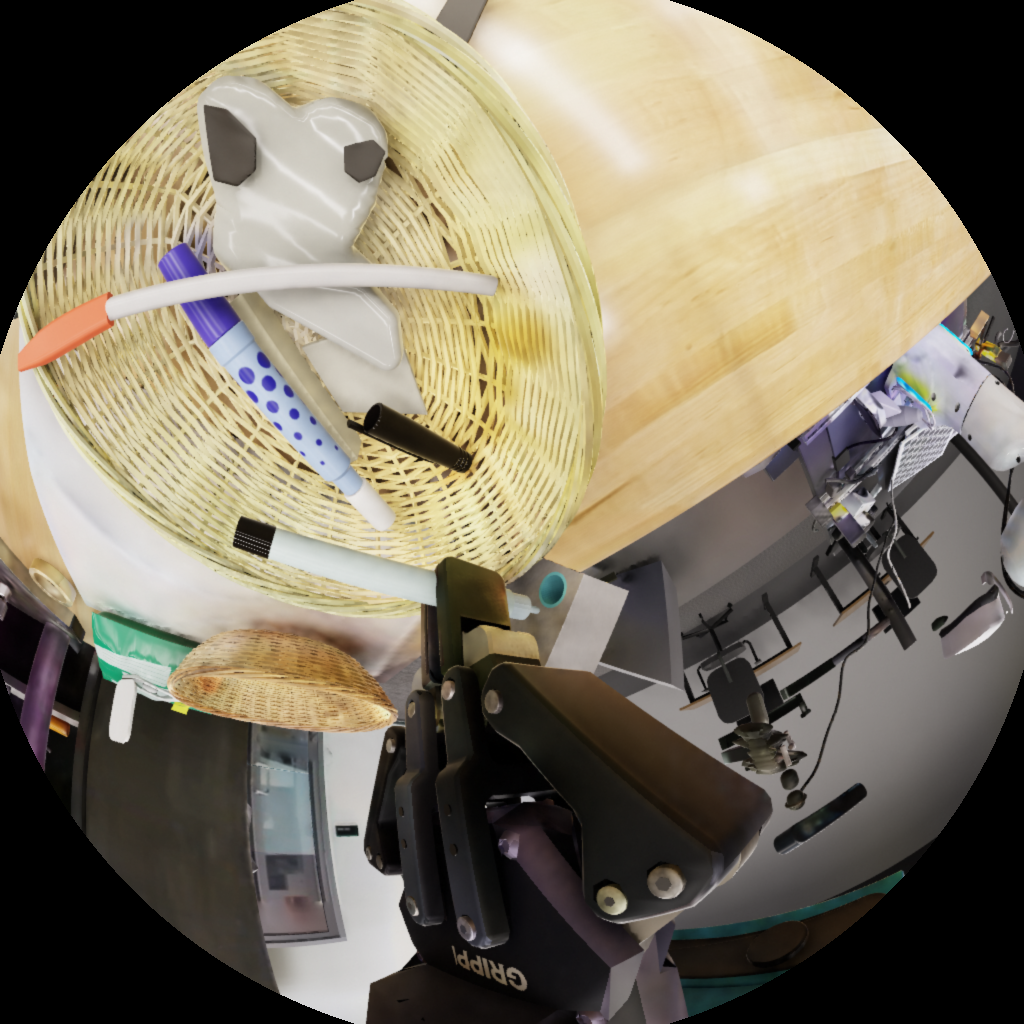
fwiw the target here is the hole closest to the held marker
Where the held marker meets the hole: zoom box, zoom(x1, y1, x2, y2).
zoom(460, 540, 590, 670)
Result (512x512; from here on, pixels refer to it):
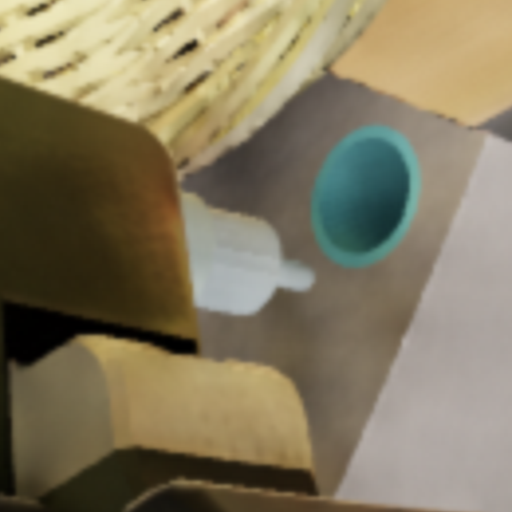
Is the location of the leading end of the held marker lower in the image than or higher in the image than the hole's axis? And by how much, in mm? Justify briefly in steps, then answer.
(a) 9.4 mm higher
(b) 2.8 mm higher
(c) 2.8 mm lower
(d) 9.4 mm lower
Leading end at (310,278), hole at (363,195)
Gap along the axis ≈ 4.4 mm
Pushed straight in, it lands at (341,286)
Its miss has a component of 93.3 px toward the bottom of the picture
Scale that way ≈ 9.89 px/mm
Offset = 93.3 / 9.89 = 9.4 mm
So: d
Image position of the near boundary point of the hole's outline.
(406,206)
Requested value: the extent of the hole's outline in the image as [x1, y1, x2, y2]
[320, 137, 409, 254]
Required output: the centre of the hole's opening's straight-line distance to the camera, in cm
14.8 cm
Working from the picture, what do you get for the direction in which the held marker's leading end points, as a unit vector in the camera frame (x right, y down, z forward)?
[0.78, 0.31, 0.55]
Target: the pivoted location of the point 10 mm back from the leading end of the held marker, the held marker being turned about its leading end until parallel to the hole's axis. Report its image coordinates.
(237,260)
